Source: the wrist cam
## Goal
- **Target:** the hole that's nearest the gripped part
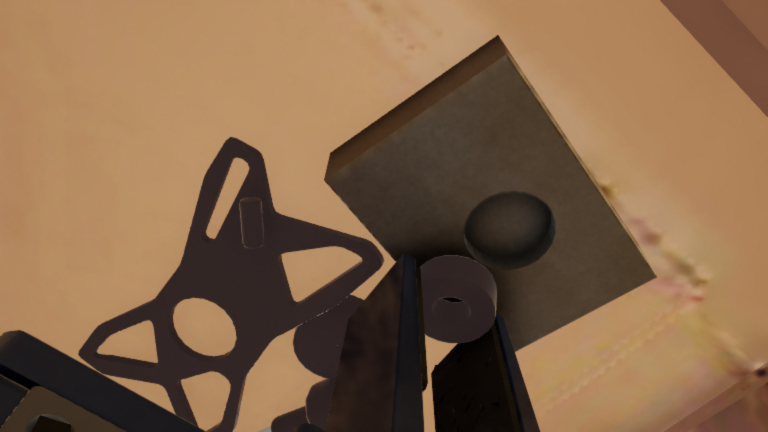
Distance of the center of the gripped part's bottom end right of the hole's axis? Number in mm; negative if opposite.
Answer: -17

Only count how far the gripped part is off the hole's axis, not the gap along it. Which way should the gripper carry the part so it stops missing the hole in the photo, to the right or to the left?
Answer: It should carry it to the right.

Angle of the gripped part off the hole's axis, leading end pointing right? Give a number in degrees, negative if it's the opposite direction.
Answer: 9

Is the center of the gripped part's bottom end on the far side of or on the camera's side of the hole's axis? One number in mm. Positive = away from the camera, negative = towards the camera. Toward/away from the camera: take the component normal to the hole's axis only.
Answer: 12

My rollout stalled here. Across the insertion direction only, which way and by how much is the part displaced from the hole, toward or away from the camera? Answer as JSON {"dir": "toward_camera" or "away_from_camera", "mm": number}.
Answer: {"dir": "away_from_camera", "mm": 12}

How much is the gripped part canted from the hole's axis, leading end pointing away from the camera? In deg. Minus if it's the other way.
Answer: -4

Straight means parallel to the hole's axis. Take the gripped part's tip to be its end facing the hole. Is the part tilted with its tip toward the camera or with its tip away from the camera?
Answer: It's tilted 4° with its tip toward the camera.
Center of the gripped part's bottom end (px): x=454, y=287
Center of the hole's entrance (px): x=509, y=231
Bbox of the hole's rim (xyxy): [463, 191, 555, 270]
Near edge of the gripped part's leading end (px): x=446, y=254
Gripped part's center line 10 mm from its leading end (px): x=451, y=312
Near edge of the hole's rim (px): x=503, y=191
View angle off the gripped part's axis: 41°
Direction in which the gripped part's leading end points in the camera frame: [0.16, -0.57, 0.81]
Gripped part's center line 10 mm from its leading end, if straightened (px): x=456, y=310
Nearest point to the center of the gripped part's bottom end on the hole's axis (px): x=511, y=238
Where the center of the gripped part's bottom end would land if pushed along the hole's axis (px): x=453, y=280
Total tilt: 9°
